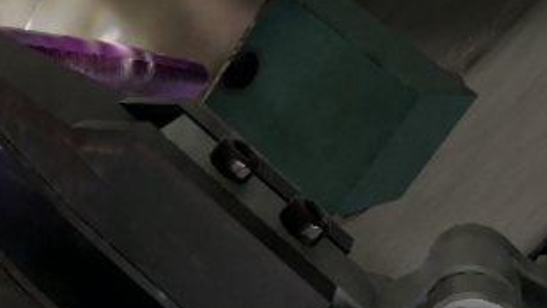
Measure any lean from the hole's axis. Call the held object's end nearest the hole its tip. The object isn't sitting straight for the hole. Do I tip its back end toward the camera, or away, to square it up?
Away

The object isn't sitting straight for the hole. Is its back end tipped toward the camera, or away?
Toward

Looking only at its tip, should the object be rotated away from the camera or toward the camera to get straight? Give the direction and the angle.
Toward the camera, 5°

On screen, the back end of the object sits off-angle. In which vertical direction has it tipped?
Up

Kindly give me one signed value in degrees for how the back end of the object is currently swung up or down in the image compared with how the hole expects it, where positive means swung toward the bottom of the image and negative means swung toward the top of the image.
-3°

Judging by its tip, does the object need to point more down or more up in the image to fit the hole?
up

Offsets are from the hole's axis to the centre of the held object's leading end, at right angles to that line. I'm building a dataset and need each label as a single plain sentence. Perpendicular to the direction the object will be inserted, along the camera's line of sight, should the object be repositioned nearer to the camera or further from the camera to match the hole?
It should be repositioned further from the camera.

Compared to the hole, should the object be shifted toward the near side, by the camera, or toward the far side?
Toward the far side, 2.4 mm.

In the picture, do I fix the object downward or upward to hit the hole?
Fix it upward in the picture.

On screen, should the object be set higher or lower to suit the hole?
higher
